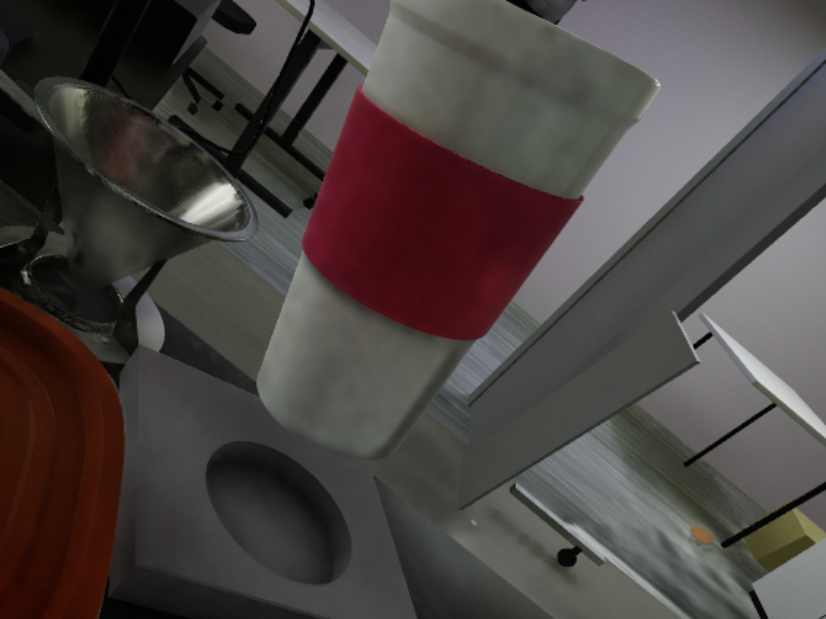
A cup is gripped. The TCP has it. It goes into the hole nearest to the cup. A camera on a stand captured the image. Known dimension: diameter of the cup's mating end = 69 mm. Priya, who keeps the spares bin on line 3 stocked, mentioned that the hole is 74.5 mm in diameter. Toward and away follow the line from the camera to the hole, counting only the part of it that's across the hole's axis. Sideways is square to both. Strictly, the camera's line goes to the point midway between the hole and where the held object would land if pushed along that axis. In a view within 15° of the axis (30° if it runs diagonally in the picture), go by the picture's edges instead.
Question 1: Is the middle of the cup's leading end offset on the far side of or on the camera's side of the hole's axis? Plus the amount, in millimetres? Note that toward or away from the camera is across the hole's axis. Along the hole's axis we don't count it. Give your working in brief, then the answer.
Leading end at [328, 409], hole at [281, 508]
Gap along the axis ≈ 36.7 mm
Pushed straight in, it lands at [280, 463]
Its miss has a component of 31.9 px away from the camera
Scale that way ≈ 1.26 px/mm
Offset = 31.9 / 1.26 = 25.3 mm
So: 25.3 mm to the far side

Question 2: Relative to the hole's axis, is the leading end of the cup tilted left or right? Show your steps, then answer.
Leading end at [328, 409]
50 mm back along its center line: [380, 311]
If it were straight, that would be at [404, 325]
The difference has a component of 26.7 px left
At about 2.52 px/mm, that's 26.7 / 2.52 = 10.6 mm
Its tail end leans asin(10.6 / 50) = 12° that way, so its leading end points right
So: right
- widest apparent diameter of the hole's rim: 178 px
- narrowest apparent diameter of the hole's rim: 101 px
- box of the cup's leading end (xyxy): [256, 363, 399, 462]
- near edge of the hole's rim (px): [245, 551]
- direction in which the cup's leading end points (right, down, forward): [-0.38, 0.77, 0.52]
